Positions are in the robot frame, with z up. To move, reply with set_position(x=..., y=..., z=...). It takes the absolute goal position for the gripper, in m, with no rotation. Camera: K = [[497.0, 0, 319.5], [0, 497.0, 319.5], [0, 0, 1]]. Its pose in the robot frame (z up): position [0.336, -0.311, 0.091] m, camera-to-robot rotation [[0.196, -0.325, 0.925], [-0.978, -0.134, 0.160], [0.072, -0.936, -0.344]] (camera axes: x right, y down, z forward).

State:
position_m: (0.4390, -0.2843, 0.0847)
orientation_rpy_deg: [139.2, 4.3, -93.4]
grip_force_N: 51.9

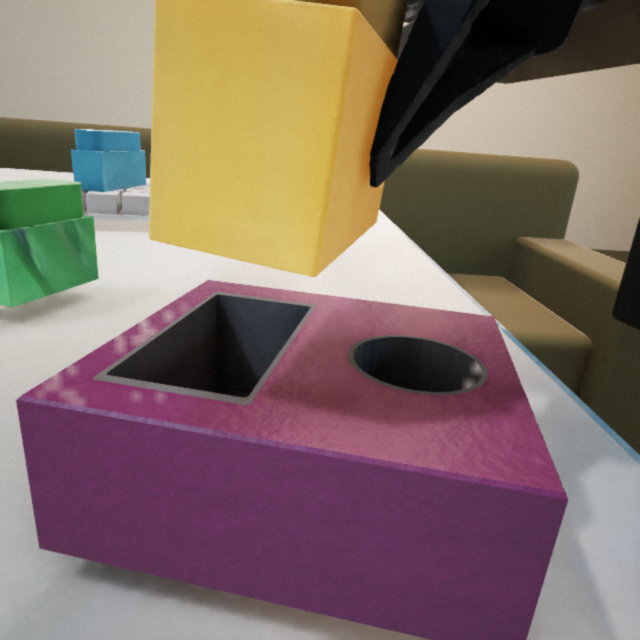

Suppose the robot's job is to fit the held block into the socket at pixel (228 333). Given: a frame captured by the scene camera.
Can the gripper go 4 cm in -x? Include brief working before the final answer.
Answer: Now at (0.4390, -0.2843, 0.0847)
Move by (-0.0400, 0.0000, 0.0000)
x: 0.4390 - 0.0400 = 0.3990
y: -0.2843 + 0.0000 = -0.2843
z: 0.0847 + 0.0000 = 0.0847
Final answer: set_position(x=0.3990, y=-0.2843, z=0.0847)
